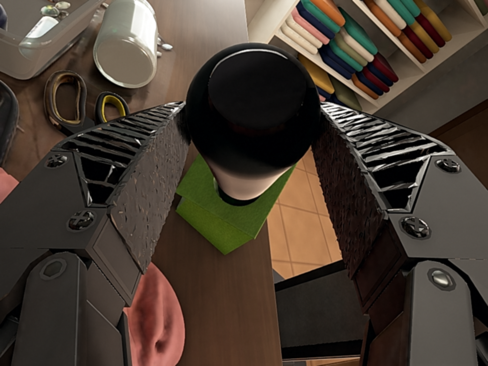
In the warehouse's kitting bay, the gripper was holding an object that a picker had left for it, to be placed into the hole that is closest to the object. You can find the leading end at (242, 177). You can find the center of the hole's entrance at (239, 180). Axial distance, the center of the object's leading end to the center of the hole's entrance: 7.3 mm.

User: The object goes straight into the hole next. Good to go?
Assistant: Not yet. Swing the object's tail end 3° left, pivoting on its leading end. Move the object 3.0 mm left and 0.9 mm down in the image. Then slide it straight in.
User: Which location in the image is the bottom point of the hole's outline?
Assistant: (239, 206)
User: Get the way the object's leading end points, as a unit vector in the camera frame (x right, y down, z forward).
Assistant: [-0.04, 0.19, 0.98]
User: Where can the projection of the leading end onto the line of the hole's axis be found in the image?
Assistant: (239, 178)
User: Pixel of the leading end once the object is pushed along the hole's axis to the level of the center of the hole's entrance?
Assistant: (243, 179)
